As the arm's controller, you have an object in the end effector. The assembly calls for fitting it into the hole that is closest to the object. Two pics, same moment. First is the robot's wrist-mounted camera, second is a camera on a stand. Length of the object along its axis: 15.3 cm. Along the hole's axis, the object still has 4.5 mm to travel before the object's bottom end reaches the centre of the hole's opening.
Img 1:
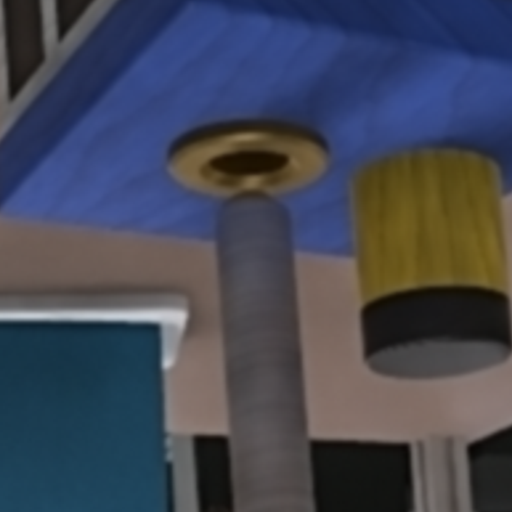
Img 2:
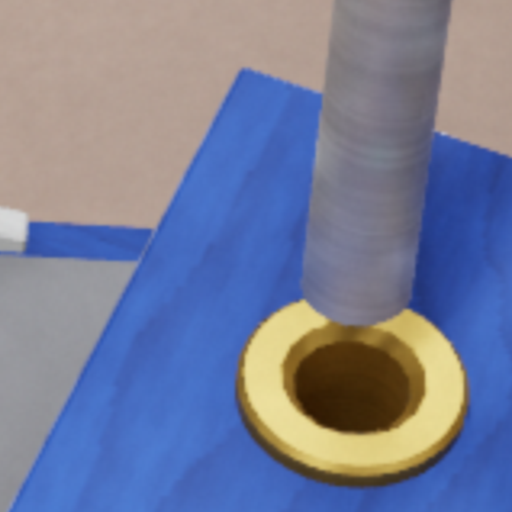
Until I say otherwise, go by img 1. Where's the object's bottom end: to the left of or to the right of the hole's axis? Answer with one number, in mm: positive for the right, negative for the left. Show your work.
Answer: Leading end at (251, 200), hole at (249, 169)
Gap along the axis ≈ 4.5 mm
Pushed straight in, it lands at (248, 158)
Its miss has a component of 0.9 px to the left
Scale that way ≈ 9.58 px/mm
Offset = 0.9 / 9.58 = 0.1 mm
Answer: -0.1
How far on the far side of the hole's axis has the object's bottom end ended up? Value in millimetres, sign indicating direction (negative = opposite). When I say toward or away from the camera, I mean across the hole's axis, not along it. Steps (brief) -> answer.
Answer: Img 1: leading end at (251, 200), hole at (249, 169)
Img 2: leading end at (353, 306), hole at (353, 378)
Let g be the gap along the axis, d the offset away from img 1's camera, and s the offset to the right in img 1
s ≈ -0.1 mm
In img 1 it looks 3.1 mm out along the axis: 0.93 g + 0.36 d = 3.1
In img 2 it looks 5.1 mm out along the axis: 0.64 g - 0.74 d + 0.2 s = 5.1
Solving: g = 4.5 mm, d = -3.0 mm
Answer: -3.0
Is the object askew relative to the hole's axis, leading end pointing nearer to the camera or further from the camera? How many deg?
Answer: Further, 7°
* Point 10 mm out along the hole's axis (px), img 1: (256, 262)
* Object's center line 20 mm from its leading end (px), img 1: (264, 382)
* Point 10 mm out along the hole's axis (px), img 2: (369, 289)
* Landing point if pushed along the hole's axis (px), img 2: (346, 345)
